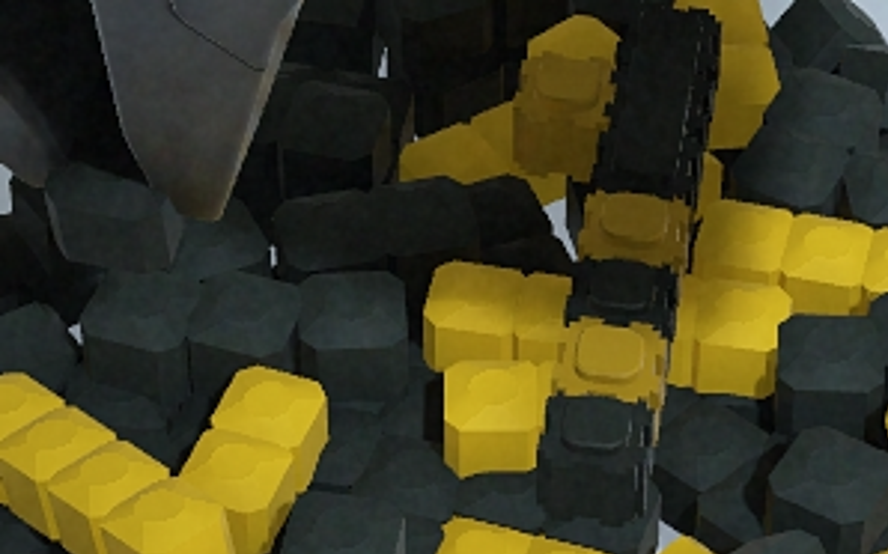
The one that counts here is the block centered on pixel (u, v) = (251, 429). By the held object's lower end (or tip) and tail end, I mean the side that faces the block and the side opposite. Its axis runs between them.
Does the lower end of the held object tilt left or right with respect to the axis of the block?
Right

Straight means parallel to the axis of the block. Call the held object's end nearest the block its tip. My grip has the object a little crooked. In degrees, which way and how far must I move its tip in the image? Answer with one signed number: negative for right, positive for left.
4°

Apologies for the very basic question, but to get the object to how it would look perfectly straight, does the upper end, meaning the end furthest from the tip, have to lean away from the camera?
Yes

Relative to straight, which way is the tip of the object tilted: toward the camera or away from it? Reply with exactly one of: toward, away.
away

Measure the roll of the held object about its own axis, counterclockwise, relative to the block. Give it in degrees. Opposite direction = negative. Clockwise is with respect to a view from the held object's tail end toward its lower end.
6

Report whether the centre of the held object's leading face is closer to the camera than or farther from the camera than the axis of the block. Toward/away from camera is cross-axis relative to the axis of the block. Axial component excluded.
Farther

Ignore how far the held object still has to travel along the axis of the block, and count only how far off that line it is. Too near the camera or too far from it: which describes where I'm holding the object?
Too far from it.

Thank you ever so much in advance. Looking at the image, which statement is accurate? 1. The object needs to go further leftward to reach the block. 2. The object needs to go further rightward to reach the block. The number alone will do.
2

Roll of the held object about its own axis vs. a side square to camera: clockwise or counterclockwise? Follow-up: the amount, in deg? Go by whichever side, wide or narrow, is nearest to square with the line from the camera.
Clockwise, 25°

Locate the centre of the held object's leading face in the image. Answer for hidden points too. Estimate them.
(154, 139)

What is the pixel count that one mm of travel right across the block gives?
13.1

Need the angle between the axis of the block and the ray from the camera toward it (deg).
42°

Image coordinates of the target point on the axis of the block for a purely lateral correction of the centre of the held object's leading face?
(233, 157)

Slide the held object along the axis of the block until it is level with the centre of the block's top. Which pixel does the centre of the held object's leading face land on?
(177, 412)

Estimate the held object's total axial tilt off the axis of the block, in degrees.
10°
